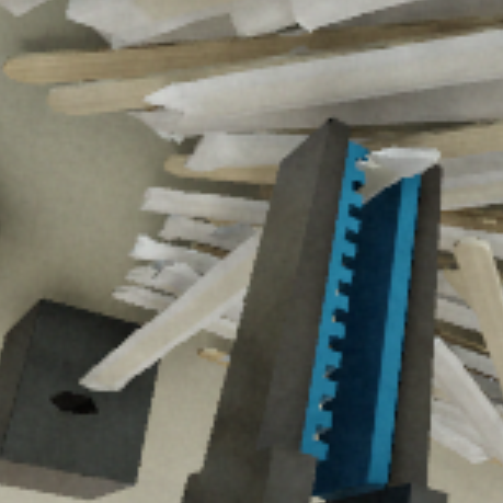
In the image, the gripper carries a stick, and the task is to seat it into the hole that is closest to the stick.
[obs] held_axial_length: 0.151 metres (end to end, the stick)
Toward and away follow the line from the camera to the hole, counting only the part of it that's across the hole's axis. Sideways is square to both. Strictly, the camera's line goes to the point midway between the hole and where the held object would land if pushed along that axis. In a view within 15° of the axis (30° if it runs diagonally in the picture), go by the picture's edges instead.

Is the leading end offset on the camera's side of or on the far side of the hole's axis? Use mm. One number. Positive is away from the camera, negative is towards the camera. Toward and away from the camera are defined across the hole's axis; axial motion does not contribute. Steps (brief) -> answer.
Leading end at [97, 386], hole at [74, 403]
Gap along the axis ≈ 1.2 mm
Pushed straight in, it lands at [95, 386]
Its miss has a component of 26.6 px away from the camera
Scale that way ≈ 3.78 px/mm
Offset = 26.6 / 3.78 = 7.0 mm
=> 7.0
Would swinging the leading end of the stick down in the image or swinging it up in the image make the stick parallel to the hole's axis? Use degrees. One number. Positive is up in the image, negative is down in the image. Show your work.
Leading end at [97, 386]
50 mm back along its center line: [165, 334]
If it were straight, that would be at [168, 341]
The difference has a component of 8.2 px up in the image
At about 4.44 px/mm, that's 8.2 / 4.44 = 1.8 mm
Its back end leans asin(1.8 / 50) = 2° that way, so its leading end points down in the image
=> 2
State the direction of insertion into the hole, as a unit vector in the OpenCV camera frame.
[-0.53, 0.38, 0.76]
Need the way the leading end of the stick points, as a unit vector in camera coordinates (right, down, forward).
[-0.51, 0.41, 0.75]
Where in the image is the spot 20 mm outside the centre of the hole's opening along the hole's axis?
[99, 388]
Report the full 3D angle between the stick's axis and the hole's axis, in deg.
2°
